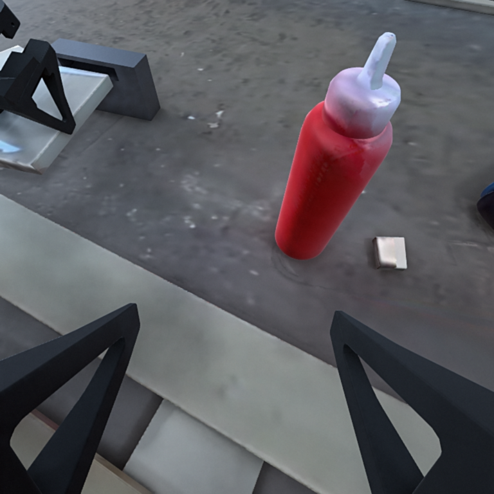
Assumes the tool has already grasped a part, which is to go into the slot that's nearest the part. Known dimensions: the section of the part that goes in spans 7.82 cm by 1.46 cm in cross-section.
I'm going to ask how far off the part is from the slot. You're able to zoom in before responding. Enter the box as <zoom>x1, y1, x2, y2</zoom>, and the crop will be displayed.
<zoom>0, 40, 190, 230</zoom>
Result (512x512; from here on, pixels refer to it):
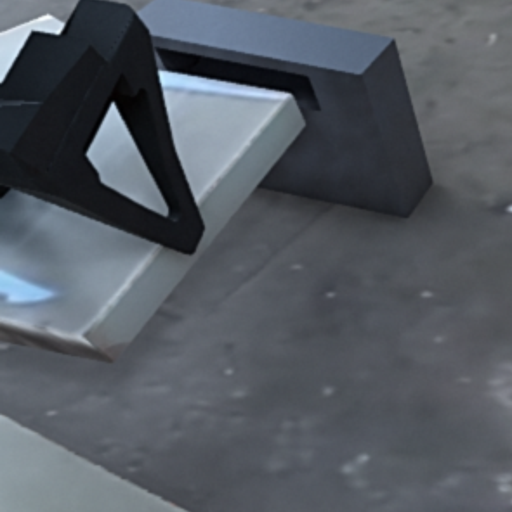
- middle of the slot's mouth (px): (238, 79)
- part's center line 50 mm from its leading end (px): (164, 161)
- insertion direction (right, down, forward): [0.25, -0.84, 0.48]
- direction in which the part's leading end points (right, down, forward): [0.24, -0.87, 0.42]
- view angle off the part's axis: 51°
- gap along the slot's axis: 1.3 cm
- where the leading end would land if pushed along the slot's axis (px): (239, 80)
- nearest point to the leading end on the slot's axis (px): (223, 93)
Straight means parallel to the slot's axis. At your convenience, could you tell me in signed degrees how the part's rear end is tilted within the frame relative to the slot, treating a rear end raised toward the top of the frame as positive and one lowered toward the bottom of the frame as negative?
-3°
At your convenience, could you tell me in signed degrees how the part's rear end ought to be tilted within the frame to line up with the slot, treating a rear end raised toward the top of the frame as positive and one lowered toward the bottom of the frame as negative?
+3°
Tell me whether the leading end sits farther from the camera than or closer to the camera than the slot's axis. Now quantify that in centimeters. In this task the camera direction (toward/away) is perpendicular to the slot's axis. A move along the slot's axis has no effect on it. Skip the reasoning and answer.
0.0 cm
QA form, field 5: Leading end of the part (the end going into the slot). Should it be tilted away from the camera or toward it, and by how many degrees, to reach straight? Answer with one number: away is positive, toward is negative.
2°
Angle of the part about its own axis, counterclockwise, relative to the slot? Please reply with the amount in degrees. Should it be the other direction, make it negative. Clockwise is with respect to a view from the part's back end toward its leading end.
0
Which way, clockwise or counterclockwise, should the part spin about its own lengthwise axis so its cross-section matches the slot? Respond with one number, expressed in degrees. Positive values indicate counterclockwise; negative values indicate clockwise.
0
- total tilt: 4°
